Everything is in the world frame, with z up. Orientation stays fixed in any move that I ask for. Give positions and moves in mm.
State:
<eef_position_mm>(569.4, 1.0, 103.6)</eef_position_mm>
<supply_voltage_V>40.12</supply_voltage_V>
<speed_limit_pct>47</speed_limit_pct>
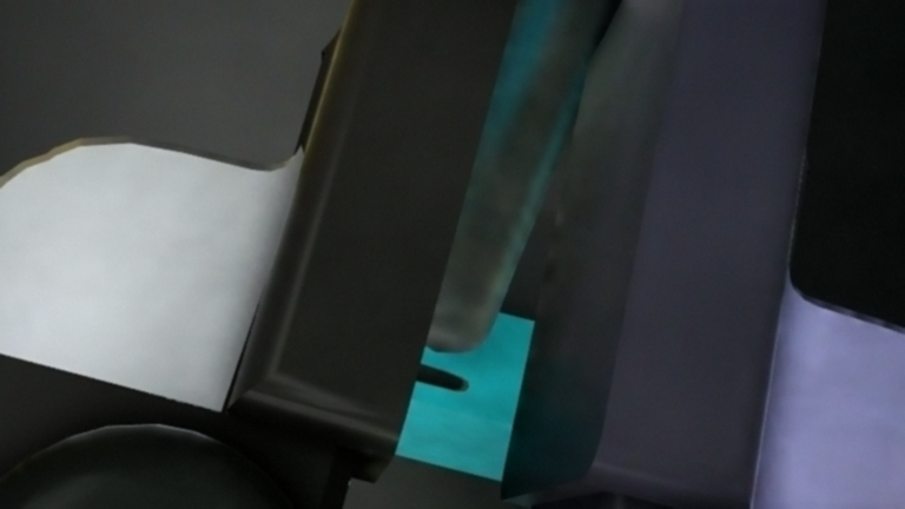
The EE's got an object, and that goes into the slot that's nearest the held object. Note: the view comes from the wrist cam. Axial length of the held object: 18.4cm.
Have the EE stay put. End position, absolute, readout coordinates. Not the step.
(569.4, 1.0, 103.6)
